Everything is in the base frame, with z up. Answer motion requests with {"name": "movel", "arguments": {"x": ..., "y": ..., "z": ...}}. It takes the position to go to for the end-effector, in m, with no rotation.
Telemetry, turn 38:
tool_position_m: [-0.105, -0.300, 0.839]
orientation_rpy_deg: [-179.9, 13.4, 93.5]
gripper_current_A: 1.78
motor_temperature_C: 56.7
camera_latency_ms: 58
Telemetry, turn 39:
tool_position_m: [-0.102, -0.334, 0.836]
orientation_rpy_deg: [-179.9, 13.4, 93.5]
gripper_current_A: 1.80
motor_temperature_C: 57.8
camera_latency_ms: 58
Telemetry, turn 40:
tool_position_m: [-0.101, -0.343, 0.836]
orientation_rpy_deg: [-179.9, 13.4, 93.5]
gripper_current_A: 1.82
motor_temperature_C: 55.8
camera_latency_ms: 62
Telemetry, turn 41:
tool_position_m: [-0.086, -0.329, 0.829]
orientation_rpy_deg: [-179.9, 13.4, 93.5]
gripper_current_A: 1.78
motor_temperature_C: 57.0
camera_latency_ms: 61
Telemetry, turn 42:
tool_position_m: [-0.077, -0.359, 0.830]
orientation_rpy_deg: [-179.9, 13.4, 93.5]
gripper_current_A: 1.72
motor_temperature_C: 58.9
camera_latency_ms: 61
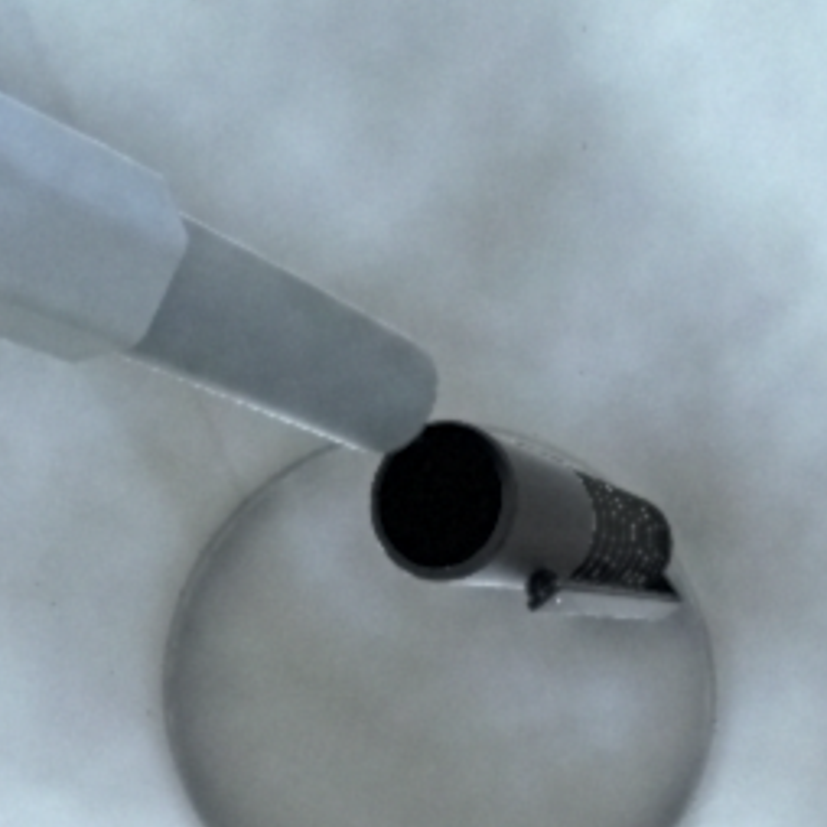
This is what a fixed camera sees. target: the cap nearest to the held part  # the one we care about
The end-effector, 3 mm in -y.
{"name": "movel", "arguments": {"x": -0.077, "y": -0.362, "z": 0.830}}
